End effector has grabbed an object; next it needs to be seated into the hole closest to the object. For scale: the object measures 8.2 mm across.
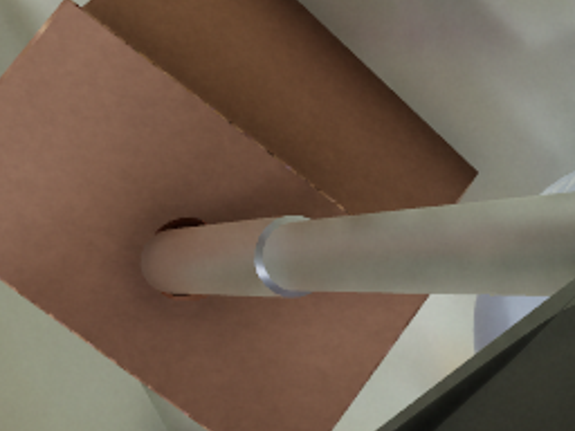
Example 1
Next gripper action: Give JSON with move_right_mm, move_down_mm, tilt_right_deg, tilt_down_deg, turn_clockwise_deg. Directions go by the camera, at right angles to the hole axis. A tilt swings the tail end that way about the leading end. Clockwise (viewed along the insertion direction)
{"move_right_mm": 2.1, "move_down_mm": -0.2, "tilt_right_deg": -11, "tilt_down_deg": 3, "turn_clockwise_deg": 0}
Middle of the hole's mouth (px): (187, 259)
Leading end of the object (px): (171, 261)
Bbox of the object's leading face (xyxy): [140, 230, 202, 292]
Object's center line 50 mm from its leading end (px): (295, 256)
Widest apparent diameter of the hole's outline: 86 px
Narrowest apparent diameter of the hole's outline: 83 px
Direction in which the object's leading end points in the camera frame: [-0.40, 0.10, 0.91]
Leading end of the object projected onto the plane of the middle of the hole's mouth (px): (171, 261)
